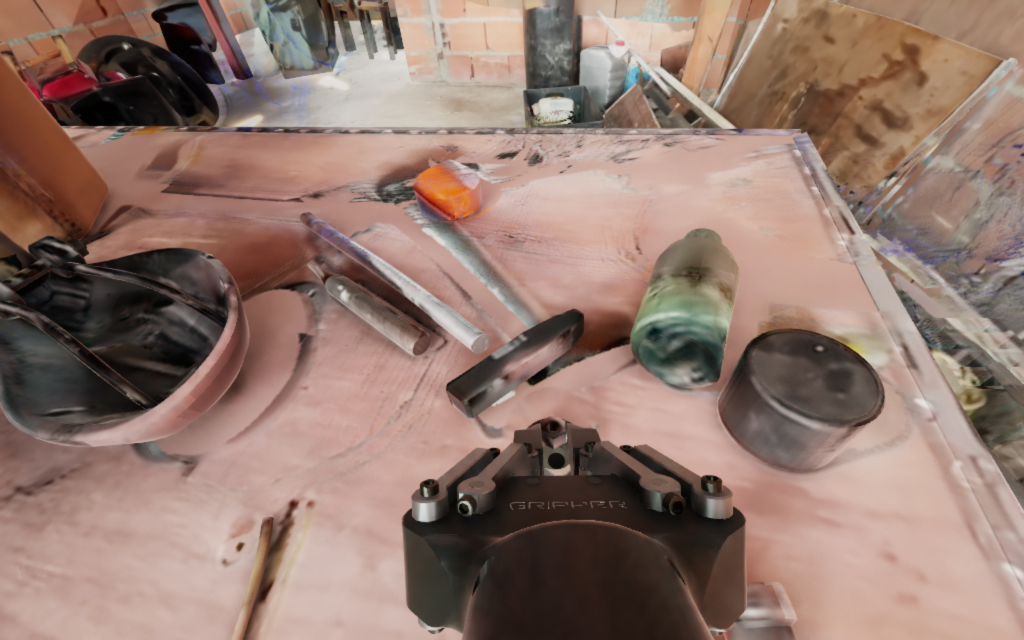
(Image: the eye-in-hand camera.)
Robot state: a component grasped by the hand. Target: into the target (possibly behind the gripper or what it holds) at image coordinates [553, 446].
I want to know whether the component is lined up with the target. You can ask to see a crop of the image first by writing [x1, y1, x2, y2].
[510, 390, 620, 500]
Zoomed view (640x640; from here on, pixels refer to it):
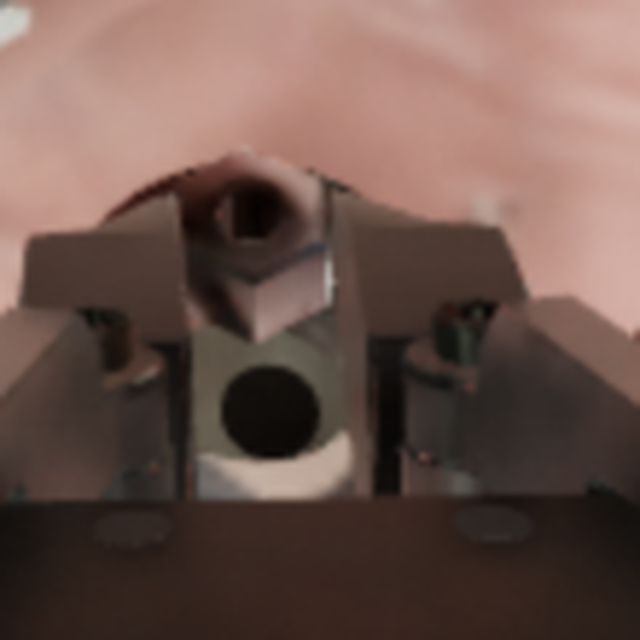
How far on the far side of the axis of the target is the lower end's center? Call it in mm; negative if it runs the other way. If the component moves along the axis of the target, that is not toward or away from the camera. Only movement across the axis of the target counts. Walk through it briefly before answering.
Lower end at [249, 276], target at [253, 330]
Gap along the axis ≈ 3.6 mm
Pushed straight in, it lands at [249, 295]
Its miss has a component of 35.2 px farther from the camera
Scale that way ≈ 9.76 px/mm
Offset = 35.2 / 9.76 = 3.6 mm
Final answer: 3.6
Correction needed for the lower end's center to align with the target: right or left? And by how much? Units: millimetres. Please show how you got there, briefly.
Lower end at [249, 276], target at [253, 330]
Gap along the axis ≈ 3.6 mm
Pushed straight in, it lands at [249, 295]
Its miss has a component of 5.6 px left
Scale that way ≈ 10.59 px/mm
Offset = 5.6 / 10.59 = 0.5 mm
Final answer: Right, 0.5 mm
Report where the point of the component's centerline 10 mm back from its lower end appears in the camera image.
[249, 209]
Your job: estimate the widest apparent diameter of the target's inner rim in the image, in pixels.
270 px
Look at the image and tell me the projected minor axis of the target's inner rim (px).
247 px
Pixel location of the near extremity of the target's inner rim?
[249, 460]
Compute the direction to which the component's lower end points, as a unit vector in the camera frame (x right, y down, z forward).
[0.07, 0.79, 0.60]
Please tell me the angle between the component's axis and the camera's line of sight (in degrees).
37 degrees
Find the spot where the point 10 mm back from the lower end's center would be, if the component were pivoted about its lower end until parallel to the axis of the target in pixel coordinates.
[251, 223]
